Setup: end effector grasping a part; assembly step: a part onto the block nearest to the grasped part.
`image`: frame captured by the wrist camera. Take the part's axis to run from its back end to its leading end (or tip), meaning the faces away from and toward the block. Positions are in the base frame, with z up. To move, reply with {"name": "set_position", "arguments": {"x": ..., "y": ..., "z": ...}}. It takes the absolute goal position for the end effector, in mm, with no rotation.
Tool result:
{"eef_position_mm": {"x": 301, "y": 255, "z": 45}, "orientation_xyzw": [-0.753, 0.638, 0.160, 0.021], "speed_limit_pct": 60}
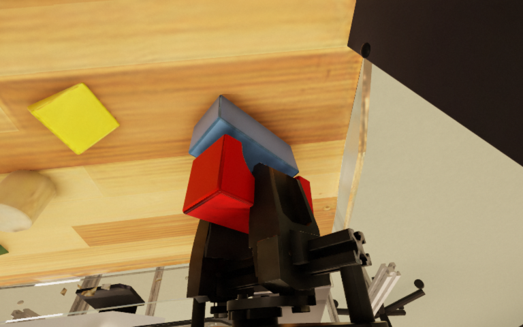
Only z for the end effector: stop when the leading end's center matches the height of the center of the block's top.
{"name": "set_position", "arguments": {"x": 301, "y": 255, "z": 37}}

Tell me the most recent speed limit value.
60%
